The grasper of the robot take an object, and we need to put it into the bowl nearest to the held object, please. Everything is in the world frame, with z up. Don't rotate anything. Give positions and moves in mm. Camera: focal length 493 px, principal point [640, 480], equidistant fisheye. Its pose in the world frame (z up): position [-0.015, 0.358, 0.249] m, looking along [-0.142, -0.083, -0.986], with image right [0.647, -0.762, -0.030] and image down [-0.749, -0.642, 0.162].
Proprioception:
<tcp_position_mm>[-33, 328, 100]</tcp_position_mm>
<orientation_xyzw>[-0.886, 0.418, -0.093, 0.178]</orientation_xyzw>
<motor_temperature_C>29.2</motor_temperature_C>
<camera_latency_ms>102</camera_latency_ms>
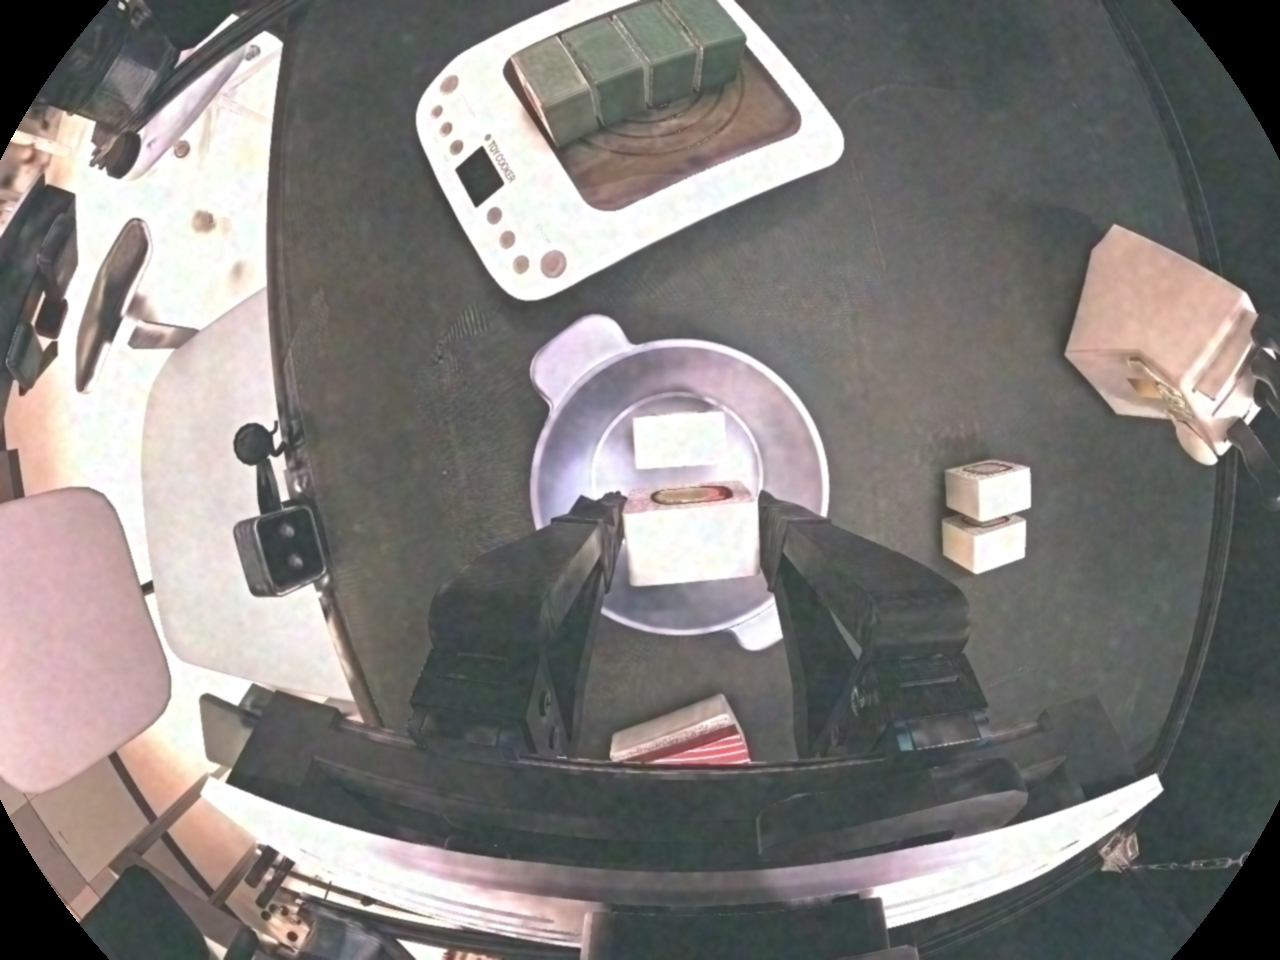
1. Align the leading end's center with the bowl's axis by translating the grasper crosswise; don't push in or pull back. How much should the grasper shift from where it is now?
[1, 2, 0]
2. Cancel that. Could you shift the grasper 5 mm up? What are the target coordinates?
[-33, 328, 105]
